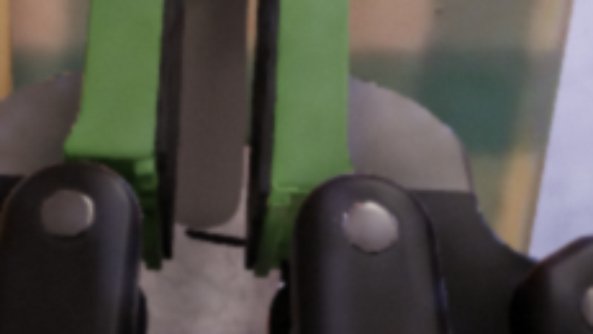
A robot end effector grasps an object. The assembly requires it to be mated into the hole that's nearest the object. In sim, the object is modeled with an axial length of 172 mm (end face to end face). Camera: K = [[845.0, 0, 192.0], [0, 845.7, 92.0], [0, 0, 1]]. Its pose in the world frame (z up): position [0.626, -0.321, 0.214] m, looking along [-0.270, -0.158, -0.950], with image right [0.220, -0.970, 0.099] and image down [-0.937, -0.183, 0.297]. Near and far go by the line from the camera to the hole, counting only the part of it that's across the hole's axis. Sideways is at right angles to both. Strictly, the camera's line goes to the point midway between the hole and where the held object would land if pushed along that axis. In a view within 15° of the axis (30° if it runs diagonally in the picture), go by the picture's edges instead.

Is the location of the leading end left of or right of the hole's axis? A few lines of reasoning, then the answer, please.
Leading end at (198, 227), hole at (223, 239)
Gap along the axis ≈ 3.2 mm
Pushed straight in, it lands at (194, 235)
Its miss has a component of 27.6 px left
Scale that way ≈ 4.79 px/mm
Offset = 27.6 / 4.79 = 5.8 mm
So: left
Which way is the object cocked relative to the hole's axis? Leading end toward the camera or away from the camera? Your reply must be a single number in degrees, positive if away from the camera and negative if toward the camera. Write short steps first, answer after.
Leading end at (198, 227)
50 mm back along its center line: (208, 95)
If it were straight, that would be at (272, 61)
The difference has a component of 49.9 px toward the camera
At about 4.29 px/mm, that's 49.9 / 4.29 = 11.6 mm
Its tail end leans asin(11.6 / 50) = 13° that way, so its leading end points away from the camera
So: 13
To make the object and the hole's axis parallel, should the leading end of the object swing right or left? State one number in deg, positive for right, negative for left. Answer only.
-8
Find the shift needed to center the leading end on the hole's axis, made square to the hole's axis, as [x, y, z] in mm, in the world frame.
[0.1, -6.2, -0.1]
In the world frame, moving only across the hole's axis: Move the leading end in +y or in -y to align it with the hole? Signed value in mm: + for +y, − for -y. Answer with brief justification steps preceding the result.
Move right ≈ 5.8 mm, along [-0.18, -0.94, 0.30]
Move away from the camera ≈ 2.3 mm, along [0.47, -0.35, -0.81]
y: 5.8 × -0.94 + 2.3 × -0.35 = -6.3 mm
So: -6.3
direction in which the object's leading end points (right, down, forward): [-0.03, 0.55, 0.84]
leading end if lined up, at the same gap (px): (227, 231)
